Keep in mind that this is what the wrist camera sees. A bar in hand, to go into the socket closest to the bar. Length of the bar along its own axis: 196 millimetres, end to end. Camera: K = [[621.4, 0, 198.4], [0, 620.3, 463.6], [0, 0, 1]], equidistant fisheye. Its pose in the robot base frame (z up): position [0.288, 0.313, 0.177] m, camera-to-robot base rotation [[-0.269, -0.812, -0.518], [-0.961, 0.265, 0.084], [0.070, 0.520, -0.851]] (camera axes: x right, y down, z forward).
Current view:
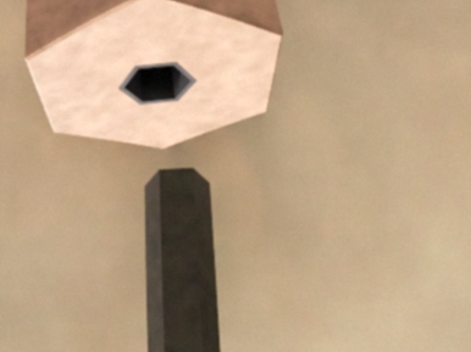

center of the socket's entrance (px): (157, 84)
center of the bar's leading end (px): (177, 184)
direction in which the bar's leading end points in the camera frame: [-0.05, -0.99, 0.14]
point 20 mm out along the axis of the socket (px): (167, 177)

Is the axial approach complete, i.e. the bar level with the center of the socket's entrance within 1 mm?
no
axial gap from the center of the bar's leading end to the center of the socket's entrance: 23.9 mm
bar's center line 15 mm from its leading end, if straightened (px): (186, 271)
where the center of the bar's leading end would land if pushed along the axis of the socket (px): (164, 68)
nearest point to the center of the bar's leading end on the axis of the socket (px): (169, 198)

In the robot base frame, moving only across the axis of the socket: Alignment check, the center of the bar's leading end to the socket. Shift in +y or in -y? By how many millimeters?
1.8 mm +y

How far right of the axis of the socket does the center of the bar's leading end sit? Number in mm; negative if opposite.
+1.4

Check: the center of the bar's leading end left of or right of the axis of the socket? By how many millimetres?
1.4 mm right

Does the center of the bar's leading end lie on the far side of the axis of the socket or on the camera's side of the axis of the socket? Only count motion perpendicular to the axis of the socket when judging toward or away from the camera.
camera's side

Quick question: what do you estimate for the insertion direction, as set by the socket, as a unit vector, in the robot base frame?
[0.82, -0.16, -0.54]

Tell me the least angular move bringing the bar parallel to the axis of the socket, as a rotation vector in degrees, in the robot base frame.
[1, -7, 3]

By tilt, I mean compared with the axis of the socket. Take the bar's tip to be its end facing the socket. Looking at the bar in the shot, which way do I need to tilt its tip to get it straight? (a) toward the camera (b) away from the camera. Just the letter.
a

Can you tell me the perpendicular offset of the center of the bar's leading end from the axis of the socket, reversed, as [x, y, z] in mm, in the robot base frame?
[-2.3, 1.8, -4.0]
